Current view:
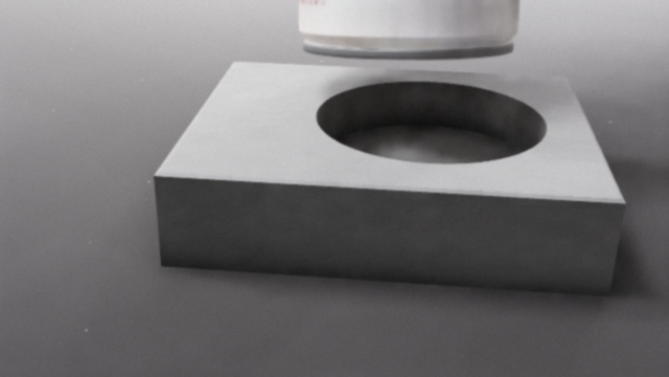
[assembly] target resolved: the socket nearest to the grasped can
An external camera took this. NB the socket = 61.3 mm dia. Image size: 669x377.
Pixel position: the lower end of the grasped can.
(407, 50)
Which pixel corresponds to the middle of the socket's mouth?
(430, 117)
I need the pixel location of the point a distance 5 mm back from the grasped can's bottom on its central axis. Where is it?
(407, 32)
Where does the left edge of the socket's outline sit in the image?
(316, 111)
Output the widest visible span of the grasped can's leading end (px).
211
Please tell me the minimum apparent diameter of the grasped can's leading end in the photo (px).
19
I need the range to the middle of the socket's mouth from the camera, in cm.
23.2 cm
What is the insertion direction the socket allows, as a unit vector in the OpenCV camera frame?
[-0.02, 0.90, 0.43]
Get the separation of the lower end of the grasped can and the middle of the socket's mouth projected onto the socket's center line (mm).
13.4
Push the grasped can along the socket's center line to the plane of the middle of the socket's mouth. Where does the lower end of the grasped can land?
(404, 96)
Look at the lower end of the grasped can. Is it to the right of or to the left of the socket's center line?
Left
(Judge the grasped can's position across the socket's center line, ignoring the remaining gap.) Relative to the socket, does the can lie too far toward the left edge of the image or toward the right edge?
It lies too far toward the left edge.
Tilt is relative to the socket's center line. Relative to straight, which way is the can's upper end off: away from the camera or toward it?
Its upper end is off away from the camera.
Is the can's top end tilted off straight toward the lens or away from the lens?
Away from the lens, 11 degrees.
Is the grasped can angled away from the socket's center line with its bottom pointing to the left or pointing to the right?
Right
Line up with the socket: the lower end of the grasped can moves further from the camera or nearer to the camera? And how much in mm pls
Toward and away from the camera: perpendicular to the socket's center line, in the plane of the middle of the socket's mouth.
16.1 mm nearer
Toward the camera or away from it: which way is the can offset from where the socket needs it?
Away
